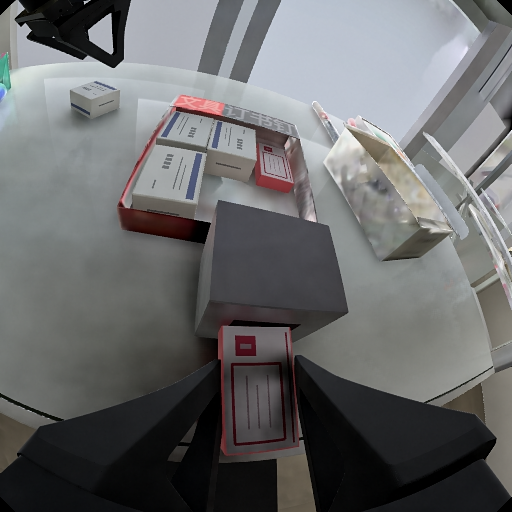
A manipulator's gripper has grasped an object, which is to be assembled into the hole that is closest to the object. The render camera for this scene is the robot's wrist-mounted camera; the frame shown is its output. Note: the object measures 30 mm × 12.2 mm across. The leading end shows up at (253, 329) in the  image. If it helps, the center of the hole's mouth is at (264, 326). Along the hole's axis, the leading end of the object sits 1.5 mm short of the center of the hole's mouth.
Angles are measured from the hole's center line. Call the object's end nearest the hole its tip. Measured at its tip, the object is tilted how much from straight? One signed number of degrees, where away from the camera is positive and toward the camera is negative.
-2.4°

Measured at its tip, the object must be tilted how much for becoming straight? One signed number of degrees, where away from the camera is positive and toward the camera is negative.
+2.4°

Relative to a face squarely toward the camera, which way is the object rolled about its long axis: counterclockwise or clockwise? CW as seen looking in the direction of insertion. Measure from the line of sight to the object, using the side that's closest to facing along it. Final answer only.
clockwise

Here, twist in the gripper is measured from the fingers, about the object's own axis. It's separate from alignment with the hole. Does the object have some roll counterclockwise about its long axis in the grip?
no

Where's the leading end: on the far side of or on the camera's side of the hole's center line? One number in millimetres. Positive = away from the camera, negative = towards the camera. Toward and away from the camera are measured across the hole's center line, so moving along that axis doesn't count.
-0.9
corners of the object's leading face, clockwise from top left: (221, 325), (290, 326), (280, 333), (217, 331)
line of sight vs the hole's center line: 73.5°
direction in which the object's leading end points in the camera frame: [-0.05, -0.86, 0.51]
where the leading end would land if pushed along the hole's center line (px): (253, 326)
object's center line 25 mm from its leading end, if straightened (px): (255, 386)
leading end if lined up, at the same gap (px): (264, 330)
